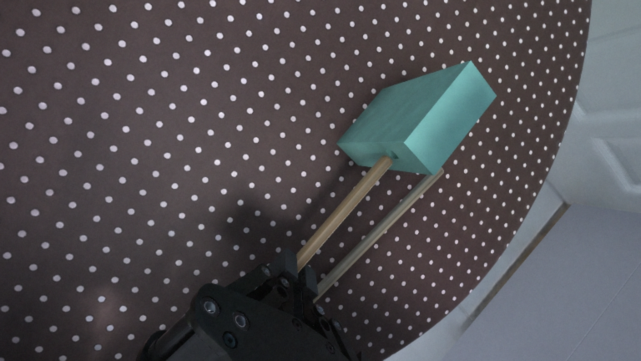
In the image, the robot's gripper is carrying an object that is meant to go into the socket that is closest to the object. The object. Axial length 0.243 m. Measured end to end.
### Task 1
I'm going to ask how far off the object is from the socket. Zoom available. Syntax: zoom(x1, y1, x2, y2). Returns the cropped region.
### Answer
zoom(330, 110, 430, 210)
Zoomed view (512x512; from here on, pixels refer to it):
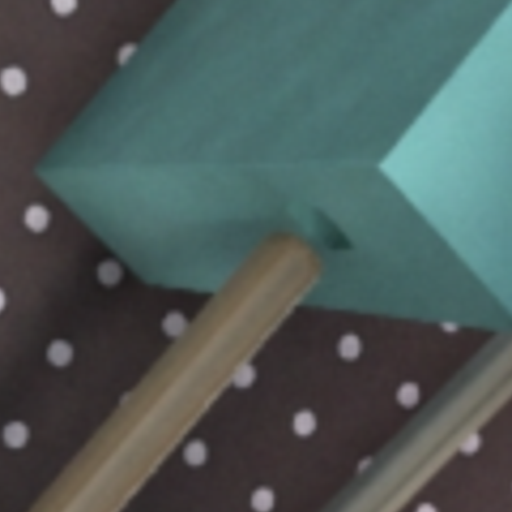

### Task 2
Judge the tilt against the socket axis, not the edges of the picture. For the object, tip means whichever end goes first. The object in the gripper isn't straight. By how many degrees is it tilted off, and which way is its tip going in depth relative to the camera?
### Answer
4°, tip toward the camera

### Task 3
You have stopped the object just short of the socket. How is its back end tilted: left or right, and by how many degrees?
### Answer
Left, 2°

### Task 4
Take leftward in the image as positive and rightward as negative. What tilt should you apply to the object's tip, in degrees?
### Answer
2°

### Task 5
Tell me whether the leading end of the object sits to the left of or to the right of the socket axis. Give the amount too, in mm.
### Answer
0 mm

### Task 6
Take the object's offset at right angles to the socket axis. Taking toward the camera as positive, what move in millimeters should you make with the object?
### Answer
2 mm

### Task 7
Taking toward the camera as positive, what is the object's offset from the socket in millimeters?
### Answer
-2 mm

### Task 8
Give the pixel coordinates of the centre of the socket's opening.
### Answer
[318, 225]

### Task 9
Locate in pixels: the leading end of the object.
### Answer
[302, 244]

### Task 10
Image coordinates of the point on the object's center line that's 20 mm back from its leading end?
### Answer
[170, 398]

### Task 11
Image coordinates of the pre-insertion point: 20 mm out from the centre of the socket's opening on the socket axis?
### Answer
[191, 382]

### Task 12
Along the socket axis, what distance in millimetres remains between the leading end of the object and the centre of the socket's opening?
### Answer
2 mm

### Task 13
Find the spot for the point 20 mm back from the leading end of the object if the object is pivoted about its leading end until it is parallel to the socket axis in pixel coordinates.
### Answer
[176, 400]

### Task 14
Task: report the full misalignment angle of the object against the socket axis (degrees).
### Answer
4
